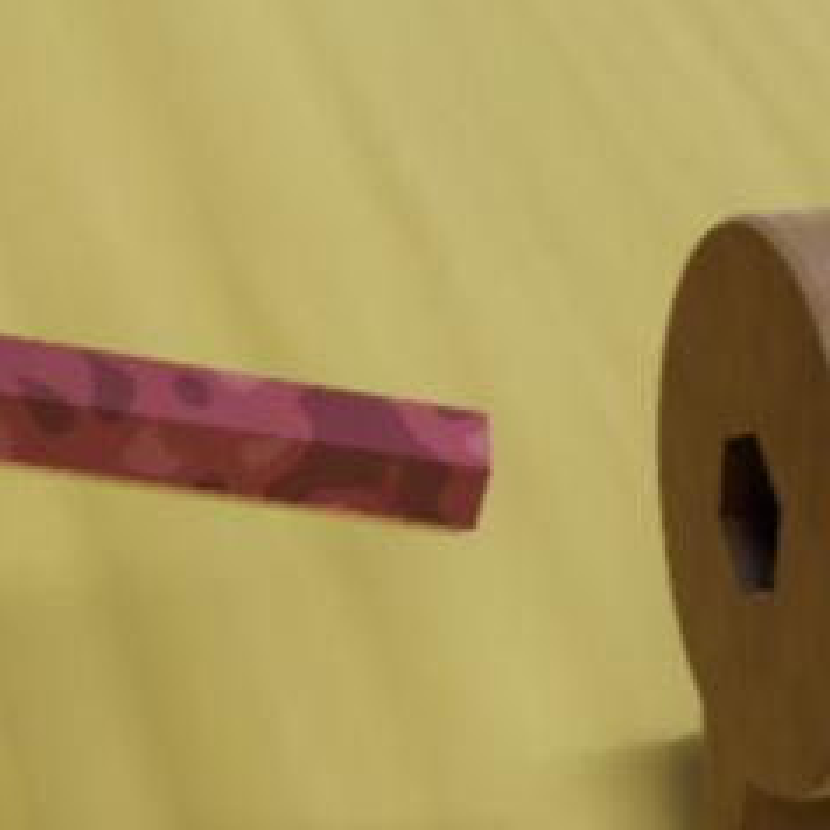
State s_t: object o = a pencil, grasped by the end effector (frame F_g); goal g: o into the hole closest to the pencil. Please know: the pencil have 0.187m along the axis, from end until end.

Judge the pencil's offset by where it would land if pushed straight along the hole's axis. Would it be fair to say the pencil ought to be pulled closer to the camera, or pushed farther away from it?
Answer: pulled
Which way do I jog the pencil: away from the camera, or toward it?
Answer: toward
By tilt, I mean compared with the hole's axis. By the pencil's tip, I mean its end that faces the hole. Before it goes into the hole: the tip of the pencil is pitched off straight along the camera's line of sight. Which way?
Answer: Away from the lens
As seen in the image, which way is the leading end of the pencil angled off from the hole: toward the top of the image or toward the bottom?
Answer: bottom
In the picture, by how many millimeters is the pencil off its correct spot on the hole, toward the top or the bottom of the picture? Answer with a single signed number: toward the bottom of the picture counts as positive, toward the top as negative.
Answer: -3.9 mm
